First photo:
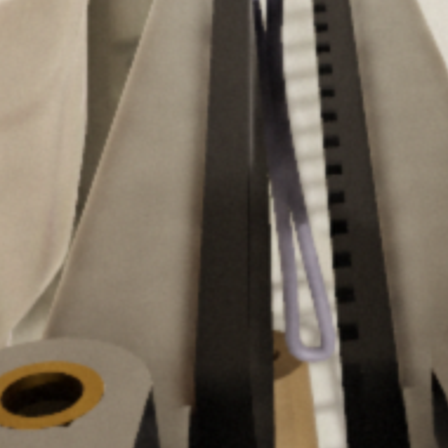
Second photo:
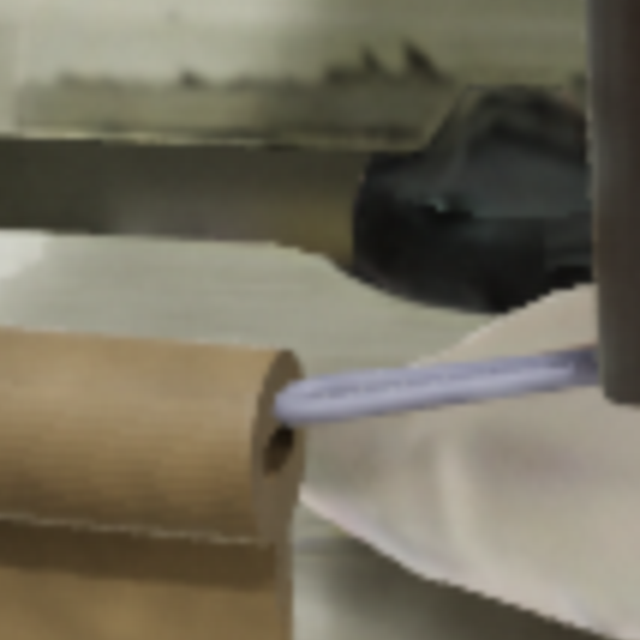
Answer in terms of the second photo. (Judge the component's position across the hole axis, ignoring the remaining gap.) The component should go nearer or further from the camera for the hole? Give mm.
Further, 8.4 mm.
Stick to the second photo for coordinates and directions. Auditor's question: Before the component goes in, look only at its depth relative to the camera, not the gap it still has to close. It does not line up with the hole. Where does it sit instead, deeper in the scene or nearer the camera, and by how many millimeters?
Nearer the camera, 8.4 mm
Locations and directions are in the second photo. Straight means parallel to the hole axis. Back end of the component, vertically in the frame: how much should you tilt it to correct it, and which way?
10°, down
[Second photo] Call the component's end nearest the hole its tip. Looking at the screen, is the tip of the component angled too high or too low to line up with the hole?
Too low
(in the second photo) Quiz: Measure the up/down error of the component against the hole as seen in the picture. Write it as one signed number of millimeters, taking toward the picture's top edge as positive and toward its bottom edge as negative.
+2.4 mm
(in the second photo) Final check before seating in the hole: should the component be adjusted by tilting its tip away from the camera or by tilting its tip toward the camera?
It should be adjusted by tilting its tip 4° toward the camera.
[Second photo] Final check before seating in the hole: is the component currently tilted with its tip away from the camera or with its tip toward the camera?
It is tilted with its tip 4° away from the camera.
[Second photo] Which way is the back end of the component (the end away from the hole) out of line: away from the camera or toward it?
Toward it
